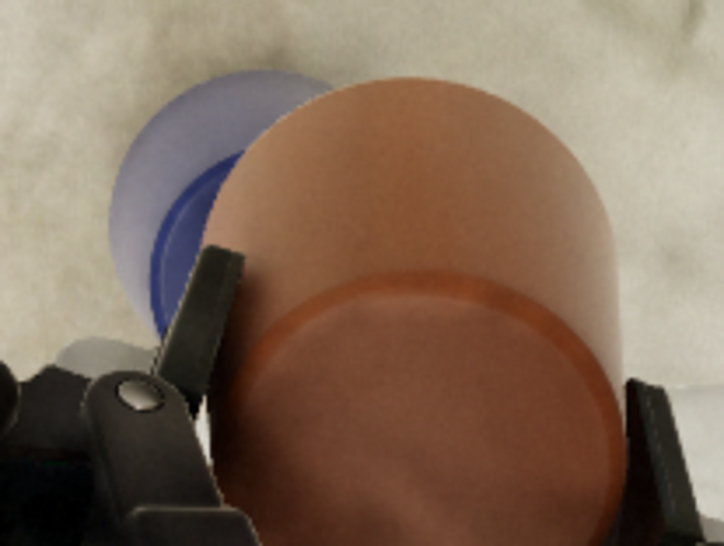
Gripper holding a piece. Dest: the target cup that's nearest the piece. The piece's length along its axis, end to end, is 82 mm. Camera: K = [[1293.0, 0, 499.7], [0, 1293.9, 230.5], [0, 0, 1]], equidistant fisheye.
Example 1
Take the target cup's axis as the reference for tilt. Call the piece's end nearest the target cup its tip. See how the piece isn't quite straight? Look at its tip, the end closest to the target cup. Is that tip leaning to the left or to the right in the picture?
Right
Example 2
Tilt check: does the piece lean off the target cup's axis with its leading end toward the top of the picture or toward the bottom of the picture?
up
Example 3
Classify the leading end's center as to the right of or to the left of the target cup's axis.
right
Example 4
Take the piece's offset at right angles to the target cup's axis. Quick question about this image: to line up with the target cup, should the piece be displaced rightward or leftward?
It should be displaced leftward.
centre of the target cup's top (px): [289, 284]
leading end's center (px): [408, 283]
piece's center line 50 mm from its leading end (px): [414, 383]
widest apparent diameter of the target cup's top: 274 px
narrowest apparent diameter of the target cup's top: 264 px
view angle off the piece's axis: 17°
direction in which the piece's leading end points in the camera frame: [-0.09, -0.26, 0.96]
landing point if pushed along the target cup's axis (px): [400, 275]
